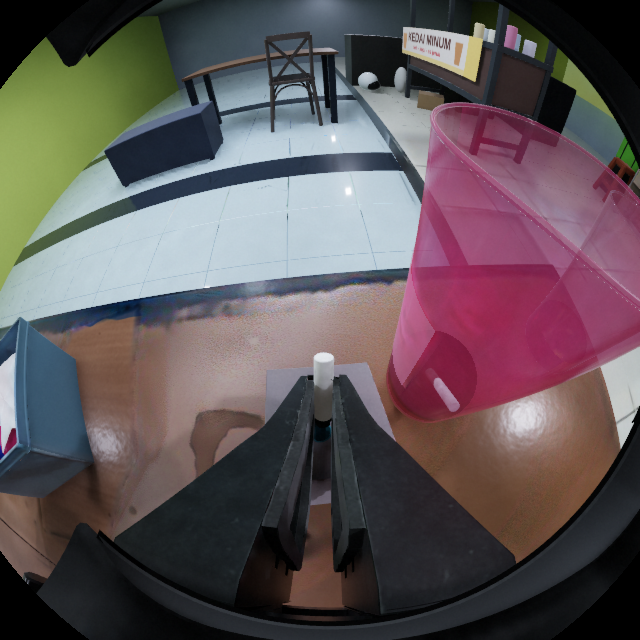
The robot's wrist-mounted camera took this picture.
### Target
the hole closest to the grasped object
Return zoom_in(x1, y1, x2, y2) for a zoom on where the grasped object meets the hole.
zoom_in(260, 340, 390, 470)
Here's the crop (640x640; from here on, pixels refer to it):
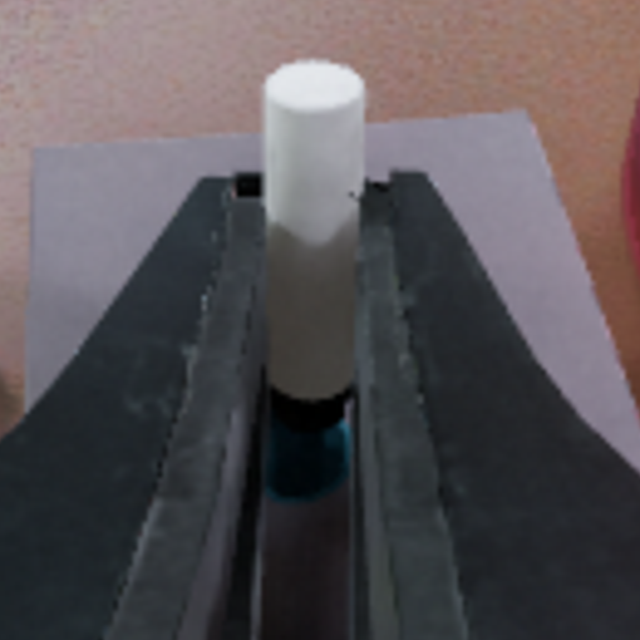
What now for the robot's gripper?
Swing the grasped object's back end 12.9° to the near side, pivoting on its leading end. Move the grasped object 1.8 mm to the far side. Then push it straight in.
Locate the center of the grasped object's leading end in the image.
(307, 424)
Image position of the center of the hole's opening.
(300, 453)
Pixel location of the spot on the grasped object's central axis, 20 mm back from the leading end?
(310, 211)
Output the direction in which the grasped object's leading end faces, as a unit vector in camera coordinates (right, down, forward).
[0.00, 0.94, 0.35]
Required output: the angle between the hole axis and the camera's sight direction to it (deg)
33.0
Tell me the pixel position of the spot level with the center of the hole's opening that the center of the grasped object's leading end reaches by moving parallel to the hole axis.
(306, 471)
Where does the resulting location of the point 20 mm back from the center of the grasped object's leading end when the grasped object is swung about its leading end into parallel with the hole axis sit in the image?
(312, 255)
